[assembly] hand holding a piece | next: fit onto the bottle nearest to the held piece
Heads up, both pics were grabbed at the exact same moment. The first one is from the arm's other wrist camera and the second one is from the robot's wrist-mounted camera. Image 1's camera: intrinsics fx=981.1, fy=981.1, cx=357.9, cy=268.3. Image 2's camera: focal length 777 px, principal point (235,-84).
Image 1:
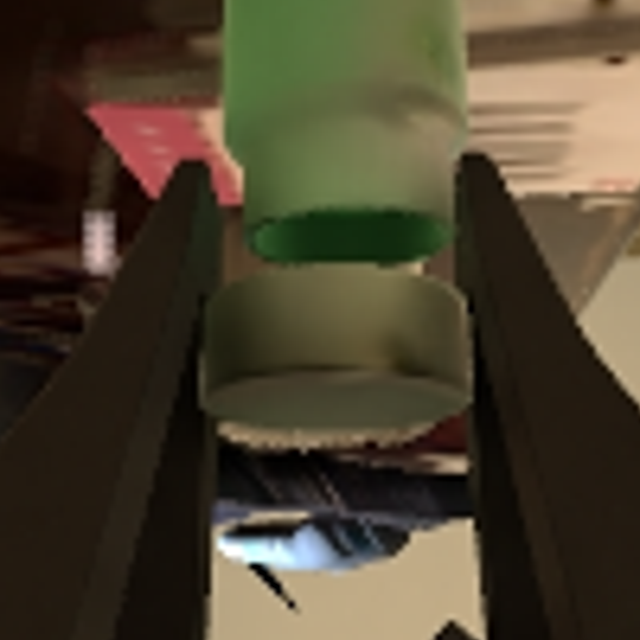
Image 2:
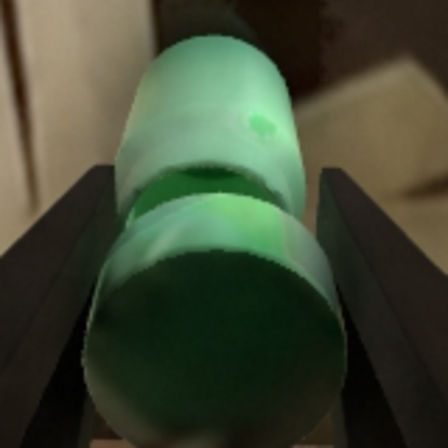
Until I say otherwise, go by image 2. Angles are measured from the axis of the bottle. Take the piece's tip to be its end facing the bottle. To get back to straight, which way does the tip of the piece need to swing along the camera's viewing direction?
Away from the camera
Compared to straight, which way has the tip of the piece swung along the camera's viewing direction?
Toward the camera
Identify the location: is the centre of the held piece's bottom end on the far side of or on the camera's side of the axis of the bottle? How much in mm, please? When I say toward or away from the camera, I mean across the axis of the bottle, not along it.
1.5 mm to the far side
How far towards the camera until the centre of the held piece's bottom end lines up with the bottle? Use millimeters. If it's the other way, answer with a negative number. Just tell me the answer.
1.5
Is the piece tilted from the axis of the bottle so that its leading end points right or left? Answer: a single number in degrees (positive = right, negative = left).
-1
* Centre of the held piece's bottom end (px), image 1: (336,310)
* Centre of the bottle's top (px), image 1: (349,242)
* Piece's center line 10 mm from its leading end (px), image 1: (336,397)
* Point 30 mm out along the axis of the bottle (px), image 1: (355,506)
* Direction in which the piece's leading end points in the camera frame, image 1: [-0.01, -0.93, 0.37]
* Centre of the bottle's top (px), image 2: (205,244)
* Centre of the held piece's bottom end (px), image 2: (216,295)
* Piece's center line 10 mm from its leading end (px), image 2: (215,359)
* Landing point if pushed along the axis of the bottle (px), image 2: (216,255)
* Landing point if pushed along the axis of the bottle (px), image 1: (335,238)
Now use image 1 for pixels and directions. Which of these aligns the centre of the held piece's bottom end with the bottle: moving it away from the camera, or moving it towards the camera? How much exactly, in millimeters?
1.5 mm away
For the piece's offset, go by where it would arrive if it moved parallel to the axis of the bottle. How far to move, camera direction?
1.5 mm away from the camera.
